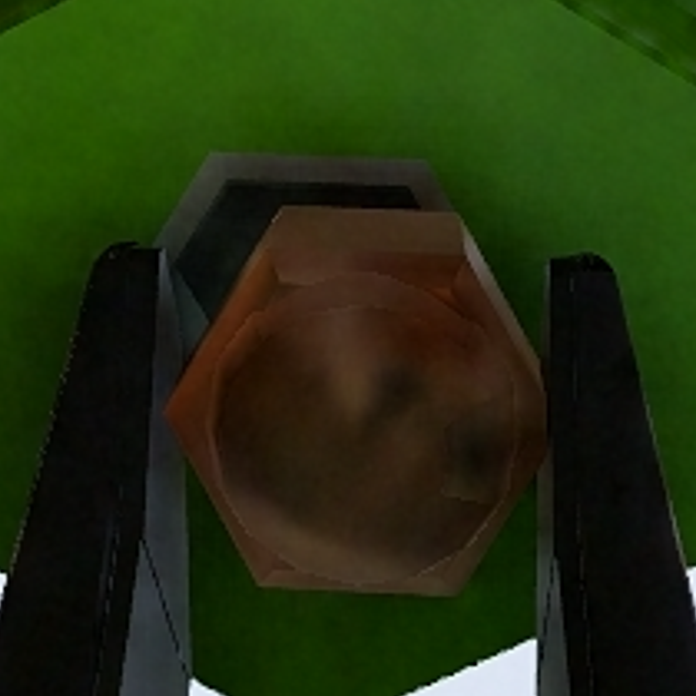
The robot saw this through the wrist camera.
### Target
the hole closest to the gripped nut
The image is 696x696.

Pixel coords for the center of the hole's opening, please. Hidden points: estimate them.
x=315, y=328

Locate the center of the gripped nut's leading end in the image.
x=366, y=354

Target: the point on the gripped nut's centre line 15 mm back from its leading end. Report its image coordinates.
x=362, y=428

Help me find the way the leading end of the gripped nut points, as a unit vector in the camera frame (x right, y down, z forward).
[0.04, -0.04, 1.00]

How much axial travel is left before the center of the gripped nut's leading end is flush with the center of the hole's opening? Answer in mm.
8.4 mm

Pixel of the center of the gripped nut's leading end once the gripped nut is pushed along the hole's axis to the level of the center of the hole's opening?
x=368, y=291

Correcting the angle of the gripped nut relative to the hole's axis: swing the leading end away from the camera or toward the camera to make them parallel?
toward

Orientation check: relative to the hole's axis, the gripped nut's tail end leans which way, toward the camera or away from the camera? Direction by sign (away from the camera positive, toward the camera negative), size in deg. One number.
-13

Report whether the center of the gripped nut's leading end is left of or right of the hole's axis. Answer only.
right

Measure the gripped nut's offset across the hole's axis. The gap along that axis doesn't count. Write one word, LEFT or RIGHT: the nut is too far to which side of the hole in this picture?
RIGHT

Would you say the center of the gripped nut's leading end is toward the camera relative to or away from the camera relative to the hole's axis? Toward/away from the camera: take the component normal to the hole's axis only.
toward
